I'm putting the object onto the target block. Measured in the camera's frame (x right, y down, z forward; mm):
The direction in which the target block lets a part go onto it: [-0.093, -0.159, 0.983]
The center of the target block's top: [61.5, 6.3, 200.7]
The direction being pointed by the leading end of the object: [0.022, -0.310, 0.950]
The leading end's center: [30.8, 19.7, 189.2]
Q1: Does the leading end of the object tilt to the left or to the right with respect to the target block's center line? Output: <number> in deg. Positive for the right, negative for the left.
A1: 7
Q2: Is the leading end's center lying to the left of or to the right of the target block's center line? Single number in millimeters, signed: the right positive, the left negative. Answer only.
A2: -31.9
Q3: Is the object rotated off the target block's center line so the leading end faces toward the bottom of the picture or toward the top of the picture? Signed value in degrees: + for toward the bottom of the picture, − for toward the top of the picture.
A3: -9
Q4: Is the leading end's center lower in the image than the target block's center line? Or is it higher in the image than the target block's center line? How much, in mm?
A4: Lower, 11.4 mm
